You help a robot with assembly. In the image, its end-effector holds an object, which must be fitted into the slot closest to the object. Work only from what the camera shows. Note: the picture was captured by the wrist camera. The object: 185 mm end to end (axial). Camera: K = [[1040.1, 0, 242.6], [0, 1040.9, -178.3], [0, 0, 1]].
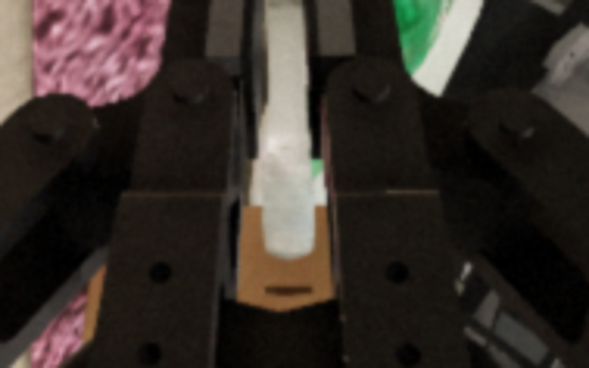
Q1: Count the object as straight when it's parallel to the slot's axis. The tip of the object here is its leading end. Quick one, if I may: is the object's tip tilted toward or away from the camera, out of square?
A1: Away

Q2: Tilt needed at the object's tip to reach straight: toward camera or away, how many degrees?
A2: Toward, 7°

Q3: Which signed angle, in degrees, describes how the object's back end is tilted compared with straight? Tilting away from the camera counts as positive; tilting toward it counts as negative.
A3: -7°

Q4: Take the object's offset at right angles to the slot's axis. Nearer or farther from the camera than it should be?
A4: nearer

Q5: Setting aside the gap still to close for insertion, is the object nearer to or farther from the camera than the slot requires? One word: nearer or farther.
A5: nearer

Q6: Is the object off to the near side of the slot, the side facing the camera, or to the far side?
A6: near
